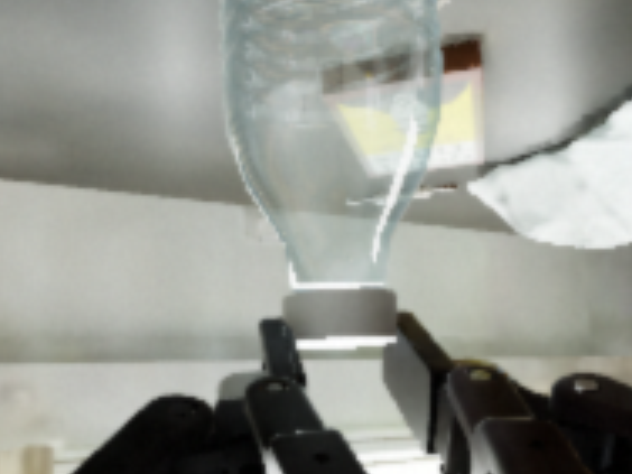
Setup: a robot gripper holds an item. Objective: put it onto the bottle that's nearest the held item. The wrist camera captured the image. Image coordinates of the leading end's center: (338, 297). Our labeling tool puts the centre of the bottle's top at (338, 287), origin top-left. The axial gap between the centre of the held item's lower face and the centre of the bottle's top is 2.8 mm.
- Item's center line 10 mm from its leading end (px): (340, 335)
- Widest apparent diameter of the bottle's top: 96 px
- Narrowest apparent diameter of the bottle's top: 15 px
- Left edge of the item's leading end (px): (281, 300)
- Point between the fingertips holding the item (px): (335, 346)
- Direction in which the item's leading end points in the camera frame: [-0.03, -0.98, 0.18]
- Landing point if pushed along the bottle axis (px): (337, 286)
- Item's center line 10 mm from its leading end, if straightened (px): (340, 335)
